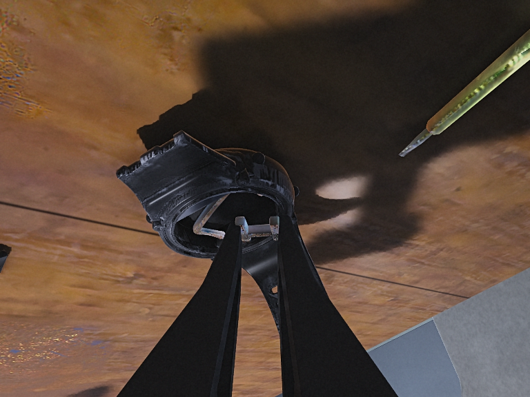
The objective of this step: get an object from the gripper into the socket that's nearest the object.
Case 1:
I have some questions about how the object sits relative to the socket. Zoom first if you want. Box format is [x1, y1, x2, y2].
[150, 100, 410, 360]
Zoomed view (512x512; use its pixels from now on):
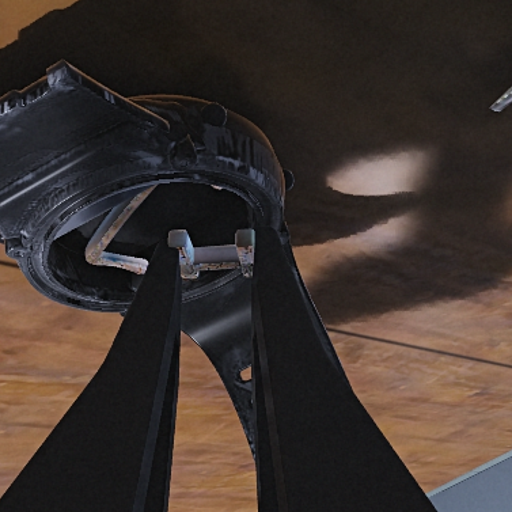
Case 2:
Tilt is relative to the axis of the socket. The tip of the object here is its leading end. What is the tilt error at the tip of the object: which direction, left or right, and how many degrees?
Right, 13.5°
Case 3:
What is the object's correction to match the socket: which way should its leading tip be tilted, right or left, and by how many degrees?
Left, 13.5 degrees
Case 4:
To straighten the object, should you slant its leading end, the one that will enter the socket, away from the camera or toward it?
away
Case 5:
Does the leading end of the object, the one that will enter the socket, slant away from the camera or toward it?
toward
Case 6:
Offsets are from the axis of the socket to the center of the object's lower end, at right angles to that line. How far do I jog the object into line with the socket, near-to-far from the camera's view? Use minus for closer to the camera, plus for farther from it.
+1 mm
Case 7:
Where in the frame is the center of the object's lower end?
[216, 244]
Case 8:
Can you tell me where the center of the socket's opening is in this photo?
[155, 246]
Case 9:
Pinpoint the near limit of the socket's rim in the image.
[137, 187]
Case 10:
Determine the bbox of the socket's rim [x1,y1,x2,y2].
[48, 182, 257, 300]
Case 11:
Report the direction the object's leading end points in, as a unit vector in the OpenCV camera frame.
[0.01, -0.87, 0.49]
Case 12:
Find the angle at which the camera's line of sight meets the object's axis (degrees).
63.8
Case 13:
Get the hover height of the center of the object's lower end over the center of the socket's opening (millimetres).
3
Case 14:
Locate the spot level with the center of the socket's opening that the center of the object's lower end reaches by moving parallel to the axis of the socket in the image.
[212, 229]
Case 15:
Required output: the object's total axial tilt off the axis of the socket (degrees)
14.2
